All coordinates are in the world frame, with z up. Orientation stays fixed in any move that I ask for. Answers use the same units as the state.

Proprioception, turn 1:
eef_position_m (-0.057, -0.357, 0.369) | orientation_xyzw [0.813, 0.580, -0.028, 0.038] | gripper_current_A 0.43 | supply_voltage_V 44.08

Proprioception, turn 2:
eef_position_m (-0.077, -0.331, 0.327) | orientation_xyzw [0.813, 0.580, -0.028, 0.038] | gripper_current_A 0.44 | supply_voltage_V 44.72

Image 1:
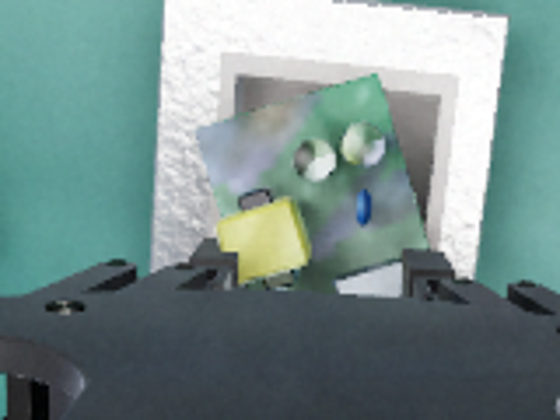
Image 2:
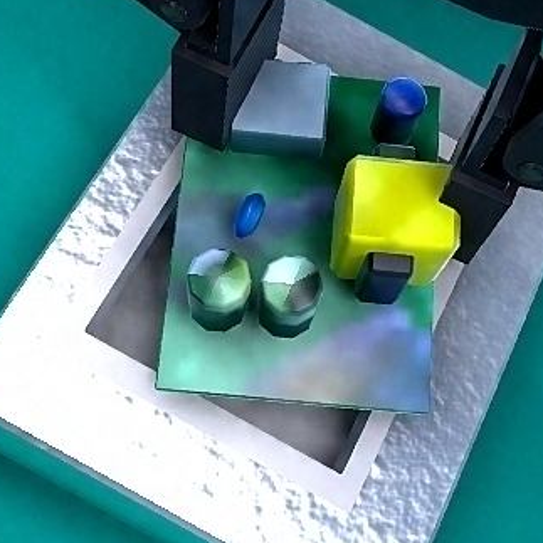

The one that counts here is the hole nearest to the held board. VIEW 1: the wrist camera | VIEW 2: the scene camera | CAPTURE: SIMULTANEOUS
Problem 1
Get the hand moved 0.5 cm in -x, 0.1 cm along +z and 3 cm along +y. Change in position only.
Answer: (-0.005, 0.030, 0.001)

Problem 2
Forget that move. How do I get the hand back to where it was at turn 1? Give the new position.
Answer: (-0.057, -0.357, 0.369)
